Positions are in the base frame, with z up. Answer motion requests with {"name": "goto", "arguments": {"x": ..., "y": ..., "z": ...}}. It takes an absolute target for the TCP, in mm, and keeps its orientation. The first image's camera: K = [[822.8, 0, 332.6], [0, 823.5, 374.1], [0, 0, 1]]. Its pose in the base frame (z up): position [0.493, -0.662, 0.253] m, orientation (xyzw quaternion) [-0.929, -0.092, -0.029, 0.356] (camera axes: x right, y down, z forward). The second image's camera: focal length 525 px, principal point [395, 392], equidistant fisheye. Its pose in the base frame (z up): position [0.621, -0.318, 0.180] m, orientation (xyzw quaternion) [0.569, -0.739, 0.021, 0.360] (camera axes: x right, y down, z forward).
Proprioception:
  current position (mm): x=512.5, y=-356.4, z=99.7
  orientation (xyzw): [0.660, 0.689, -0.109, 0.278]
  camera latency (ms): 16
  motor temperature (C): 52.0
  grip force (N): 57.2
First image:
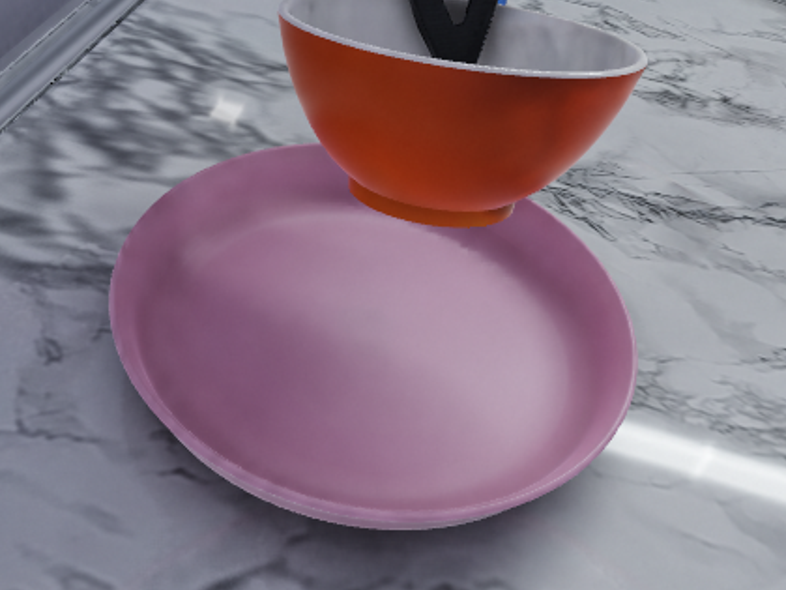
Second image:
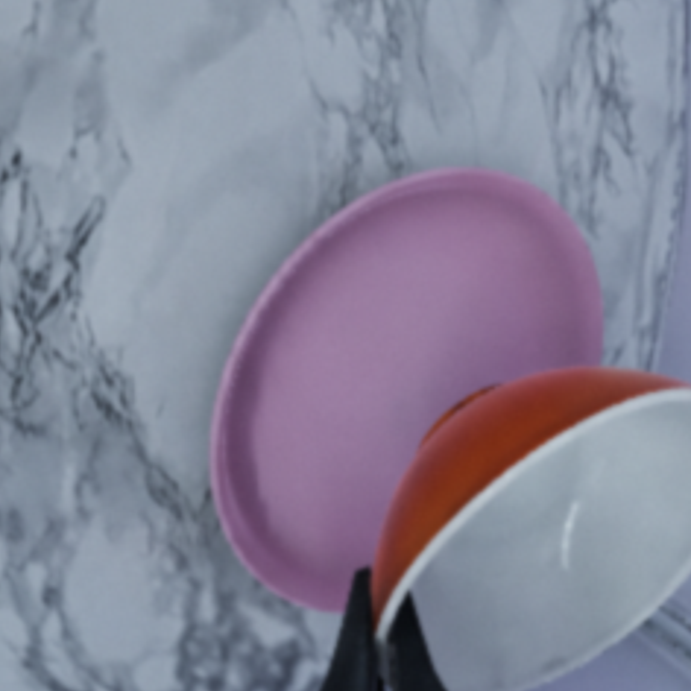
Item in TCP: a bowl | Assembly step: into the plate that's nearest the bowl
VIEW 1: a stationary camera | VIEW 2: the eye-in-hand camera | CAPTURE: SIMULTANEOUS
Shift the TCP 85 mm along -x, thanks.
{"name": "goto", "arguments": {"x": 427.5, "y": -356.4, "z": 99.7}}
